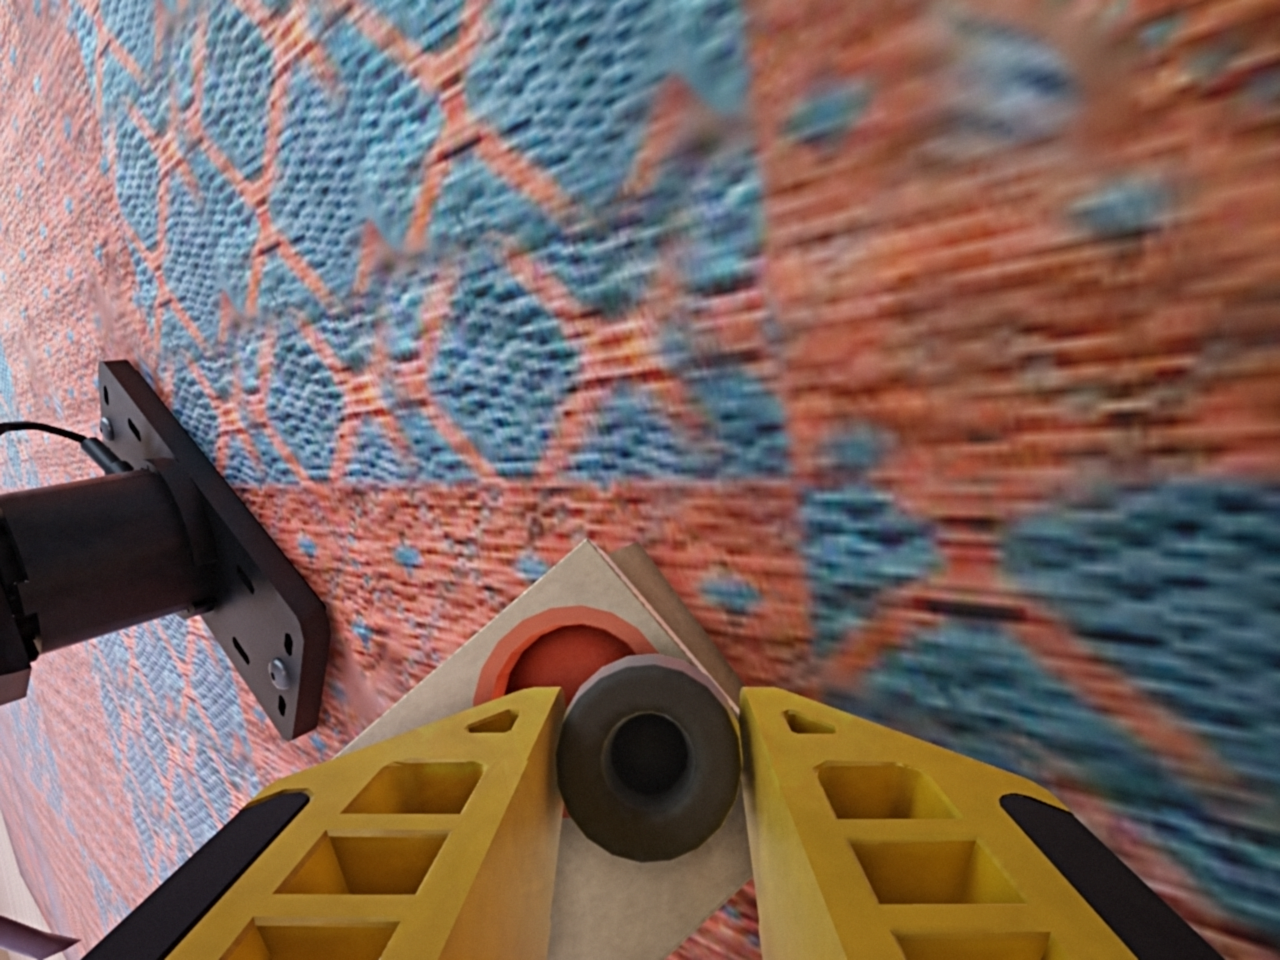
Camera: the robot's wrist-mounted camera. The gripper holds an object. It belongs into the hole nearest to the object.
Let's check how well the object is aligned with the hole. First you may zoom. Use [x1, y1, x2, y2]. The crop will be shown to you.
[340, 320, 980, 960]
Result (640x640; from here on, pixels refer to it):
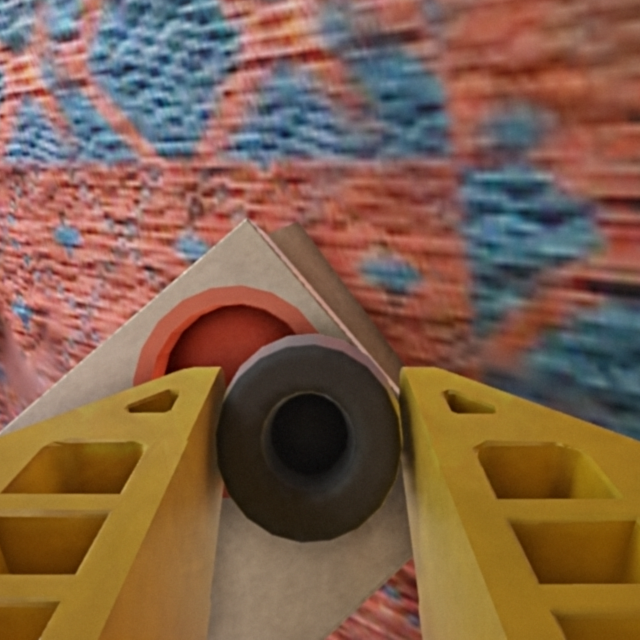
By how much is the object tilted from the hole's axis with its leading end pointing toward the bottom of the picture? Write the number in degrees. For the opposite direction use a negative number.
1
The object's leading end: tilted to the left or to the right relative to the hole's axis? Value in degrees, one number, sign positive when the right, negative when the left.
-2
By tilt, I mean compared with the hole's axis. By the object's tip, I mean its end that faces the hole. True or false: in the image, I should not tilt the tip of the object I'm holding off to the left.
True
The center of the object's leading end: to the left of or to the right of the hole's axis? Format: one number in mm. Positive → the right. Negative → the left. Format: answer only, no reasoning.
13
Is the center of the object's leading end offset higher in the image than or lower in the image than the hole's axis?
lower
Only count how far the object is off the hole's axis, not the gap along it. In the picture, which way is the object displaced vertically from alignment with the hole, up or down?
Down
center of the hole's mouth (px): (232, 388)
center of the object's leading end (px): (310, 426)
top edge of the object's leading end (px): (309, 333)
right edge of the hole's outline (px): (316, 389)
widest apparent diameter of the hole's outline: 174 px
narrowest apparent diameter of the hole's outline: 164 px
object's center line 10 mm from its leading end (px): (308, 437)
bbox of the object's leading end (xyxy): [220, 334, 399, 523]
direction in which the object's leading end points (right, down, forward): [0.03, 0.22, 0.97]
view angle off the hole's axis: 11°
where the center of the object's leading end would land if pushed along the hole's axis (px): (314, 414)
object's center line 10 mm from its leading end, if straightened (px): (305, 439)
